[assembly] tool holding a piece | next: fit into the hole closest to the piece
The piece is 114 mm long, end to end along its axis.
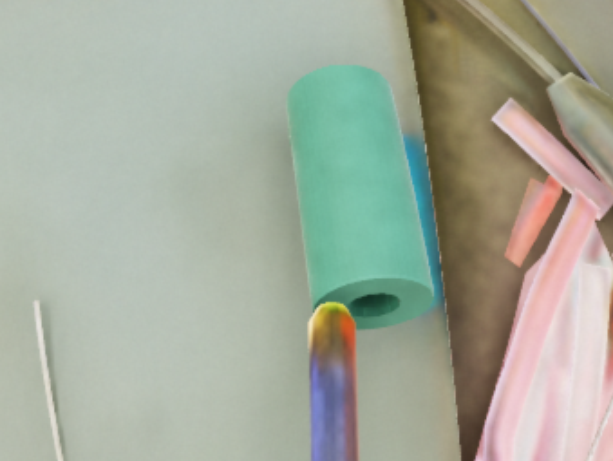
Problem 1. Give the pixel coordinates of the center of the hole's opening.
(373, 305)

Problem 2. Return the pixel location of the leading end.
(331, 308)

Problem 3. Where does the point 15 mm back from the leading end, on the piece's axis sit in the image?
(333, 385)

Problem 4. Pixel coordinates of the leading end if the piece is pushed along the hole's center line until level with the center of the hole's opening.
(330, 304)

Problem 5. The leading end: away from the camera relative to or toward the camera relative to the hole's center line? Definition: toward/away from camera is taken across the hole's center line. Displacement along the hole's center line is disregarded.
toward

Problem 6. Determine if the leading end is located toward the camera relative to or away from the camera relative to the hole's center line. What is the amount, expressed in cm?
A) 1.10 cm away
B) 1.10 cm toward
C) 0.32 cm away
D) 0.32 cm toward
D
